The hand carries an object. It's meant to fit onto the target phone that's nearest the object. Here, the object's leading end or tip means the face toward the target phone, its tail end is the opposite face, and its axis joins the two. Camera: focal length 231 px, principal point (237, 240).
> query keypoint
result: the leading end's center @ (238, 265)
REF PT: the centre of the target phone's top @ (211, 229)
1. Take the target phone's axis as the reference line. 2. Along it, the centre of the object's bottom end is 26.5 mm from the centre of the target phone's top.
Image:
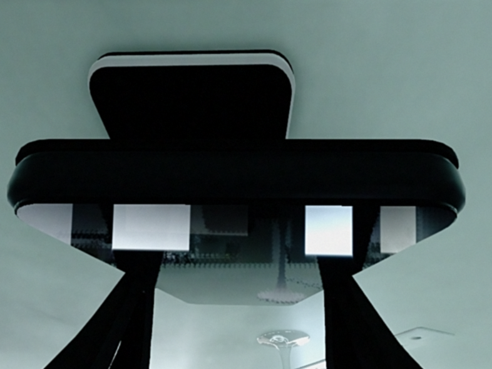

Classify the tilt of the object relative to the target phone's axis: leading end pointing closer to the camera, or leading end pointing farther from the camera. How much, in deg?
Closer, 18.8°

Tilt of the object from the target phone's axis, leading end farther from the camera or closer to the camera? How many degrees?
Closer, 18.8°

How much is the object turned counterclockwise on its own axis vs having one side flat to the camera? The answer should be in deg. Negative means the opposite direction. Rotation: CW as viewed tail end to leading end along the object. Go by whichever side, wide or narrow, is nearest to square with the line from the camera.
1.2

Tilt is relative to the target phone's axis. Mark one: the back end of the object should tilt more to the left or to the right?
left

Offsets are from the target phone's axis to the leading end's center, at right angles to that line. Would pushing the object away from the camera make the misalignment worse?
No

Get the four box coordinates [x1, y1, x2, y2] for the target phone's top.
[75, 63, 297, 293]

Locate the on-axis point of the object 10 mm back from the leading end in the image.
(238, 286)

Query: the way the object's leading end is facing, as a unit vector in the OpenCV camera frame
[0.02, -0.93, 0.36]

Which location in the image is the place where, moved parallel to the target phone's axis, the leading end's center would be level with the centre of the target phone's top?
(239, 224)

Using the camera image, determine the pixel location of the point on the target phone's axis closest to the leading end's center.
(205, 270)
